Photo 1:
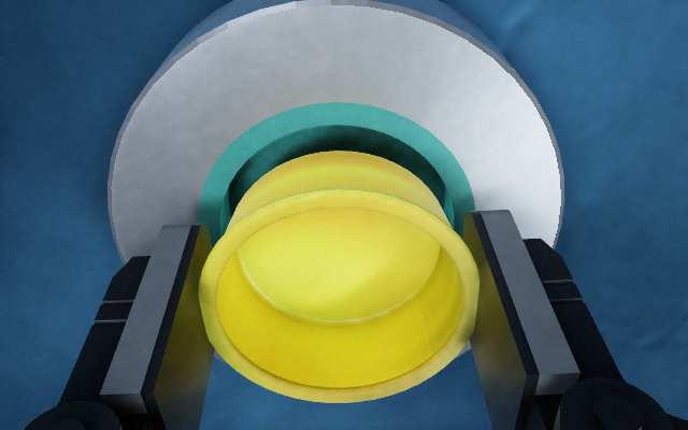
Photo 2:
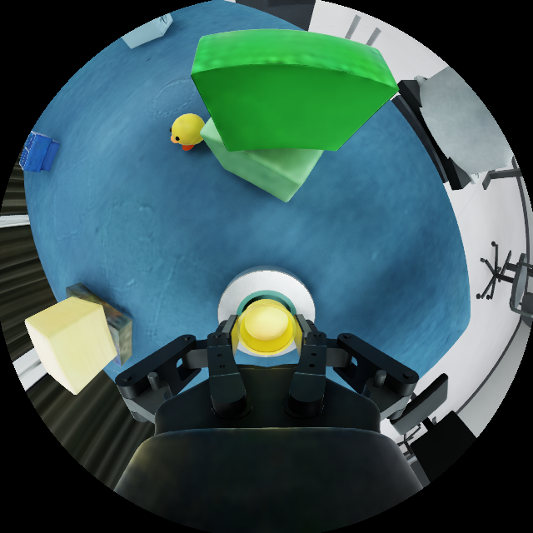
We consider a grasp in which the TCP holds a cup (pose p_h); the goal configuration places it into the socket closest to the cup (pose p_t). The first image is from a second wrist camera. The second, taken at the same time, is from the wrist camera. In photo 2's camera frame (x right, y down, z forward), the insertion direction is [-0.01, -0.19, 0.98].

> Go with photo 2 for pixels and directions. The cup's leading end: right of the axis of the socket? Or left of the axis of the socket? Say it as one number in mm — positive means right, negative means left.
-0.3

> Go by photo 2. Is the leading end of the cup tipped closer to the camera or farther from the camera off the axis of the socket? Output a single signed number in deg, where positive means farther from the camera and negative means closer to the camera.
2.3

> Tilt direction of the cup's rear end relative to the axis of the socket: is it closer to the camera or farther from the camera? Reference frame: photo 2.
Closer
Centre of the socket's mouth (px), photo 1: [337, 232]
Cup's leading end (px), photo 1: [338, 244]
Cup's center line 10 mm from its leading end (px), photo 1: [339, 277]
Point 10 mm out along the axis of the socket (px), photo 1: [337, 263]
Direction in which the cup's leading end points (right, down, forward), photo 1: [-0.02, -0.56, 0.83]
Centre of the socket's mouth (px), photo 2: [266, 318]
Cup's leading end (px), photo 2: [266, 321]
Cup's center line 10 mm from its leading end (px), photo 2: [266, 326]
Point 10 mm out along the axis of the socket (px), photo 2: [266, 324]
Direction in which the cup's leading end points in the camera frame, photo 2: [-0.01, -0.15, 0.99]
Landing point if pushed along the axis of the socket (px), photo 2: [266, 319]
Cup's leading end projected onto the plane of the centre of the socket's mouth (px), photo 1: [338, 232]
